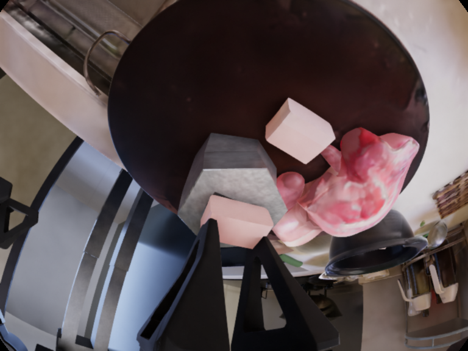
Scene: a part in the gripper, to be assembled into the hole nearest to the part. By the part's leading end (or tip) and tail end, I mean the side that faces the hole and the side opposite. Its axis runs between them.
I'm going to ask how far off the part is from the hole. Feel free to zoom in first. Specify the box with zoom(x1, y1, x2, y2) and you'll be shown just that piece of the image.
zoom(170, 140, 300, 270)
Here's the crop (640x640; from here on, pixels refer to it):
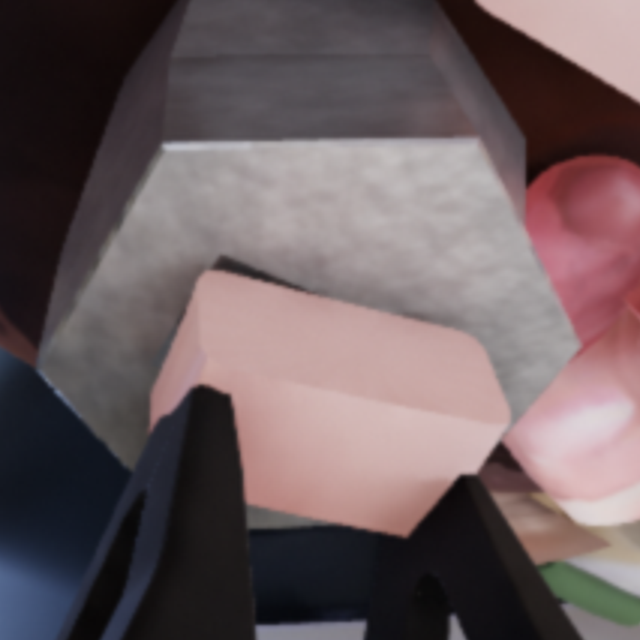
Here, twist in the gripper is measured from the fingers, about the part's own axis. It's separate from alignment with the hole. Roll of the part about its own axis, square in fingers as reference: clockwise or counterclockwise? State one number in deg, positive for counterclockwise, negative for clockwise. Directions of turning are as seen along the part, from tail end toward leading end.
6.5
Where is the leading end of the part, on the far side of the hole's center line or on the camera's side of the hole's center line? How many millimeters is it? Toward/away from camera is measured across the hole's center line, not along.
camera's side, 2.5 mm
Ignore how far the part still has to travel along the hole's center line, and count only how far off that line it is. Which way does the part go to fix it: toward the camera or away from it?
Away from the camera, 2.5 mm.
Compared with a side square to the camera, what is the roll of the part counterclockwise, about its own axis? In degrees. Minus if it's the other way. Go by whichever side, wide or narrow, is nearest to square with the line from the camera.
-30.4
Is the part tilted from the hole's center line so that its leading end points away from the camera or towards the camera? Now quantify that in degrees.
towards, 0.6°
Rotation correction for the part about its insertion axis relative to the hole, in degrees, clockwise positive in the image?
+8.8
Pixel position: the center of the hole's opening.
(316, 364)
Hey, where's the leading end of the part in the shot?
(316, 360)
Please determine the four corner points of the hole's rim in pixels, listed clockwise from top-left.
(225, 245), (478, 359), (392, 461), (148, 366)
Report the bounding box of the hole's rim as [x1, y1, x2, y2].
[148, 245, 478, 461]
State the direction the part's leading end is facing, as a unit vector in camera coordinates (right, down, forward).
[-0.11, -0.46, 0.88]
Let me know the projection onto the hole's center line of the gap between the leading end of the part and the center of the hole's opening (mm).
2.1 mm
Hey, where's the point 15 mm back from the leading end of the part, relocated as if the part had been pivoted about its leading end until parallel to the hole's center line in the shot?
(329, 436)
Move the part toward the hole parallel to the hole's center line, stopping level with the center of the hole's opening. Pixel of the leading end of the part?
(314, 350)
